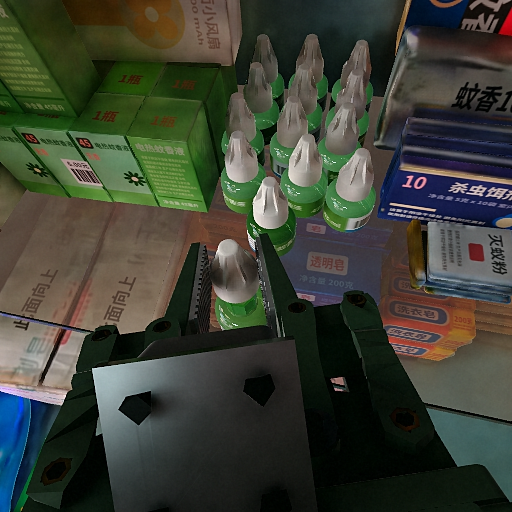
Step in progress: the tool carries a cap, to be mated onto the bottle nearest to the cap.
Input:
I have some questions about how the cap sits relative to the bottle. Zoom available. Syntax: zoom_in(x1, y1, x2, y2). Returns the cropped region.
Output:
zoom_in(180, 220, 300, 340)
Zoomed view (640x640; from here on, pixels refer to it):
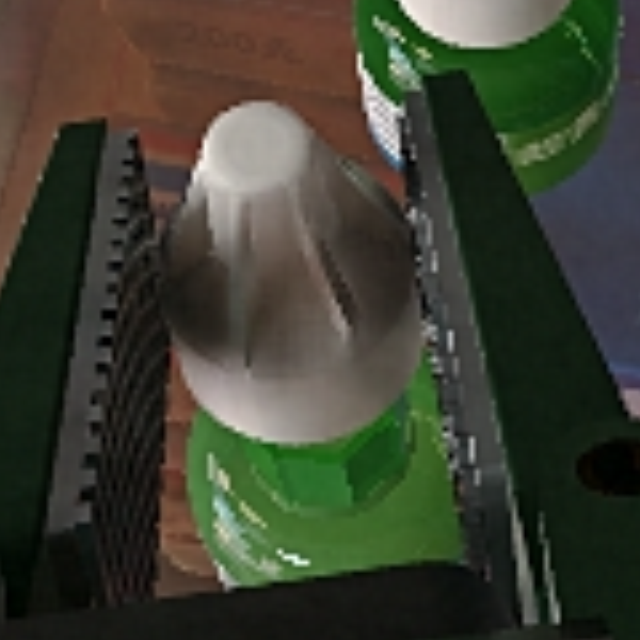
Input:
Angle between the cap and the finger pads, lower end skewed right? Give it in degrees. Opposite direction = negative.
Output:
0
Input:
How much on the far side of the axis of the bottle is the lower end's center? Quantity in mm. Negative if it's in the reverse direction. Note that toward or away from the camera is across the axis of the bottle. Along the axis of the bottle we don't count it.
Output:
-5.1
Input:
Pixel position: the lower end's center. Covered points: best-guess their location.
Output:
(301, 325)
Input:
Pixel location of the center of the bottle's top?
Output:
(315, 381)
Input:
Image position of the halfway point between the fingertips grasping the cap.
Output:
(280, 214)
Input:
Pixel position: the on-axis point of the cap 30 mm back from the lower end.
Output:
(268, 193)
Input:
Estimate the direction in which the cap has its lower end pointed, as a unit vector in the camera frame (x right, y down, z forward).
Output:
[0.05, 0.47, 0.88]
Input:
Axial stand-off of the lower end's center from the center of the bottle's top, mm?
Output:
26.9 mm
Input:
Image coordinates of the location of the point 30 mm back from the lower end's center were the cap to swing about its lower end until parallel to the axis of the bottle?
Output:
(265, 191)
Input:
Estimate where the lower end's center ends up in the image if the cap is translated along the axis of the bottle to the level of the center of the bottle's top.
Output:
(326, 419)
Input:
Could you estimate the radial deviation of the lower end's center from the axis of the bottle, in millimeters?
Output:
5.1 mm
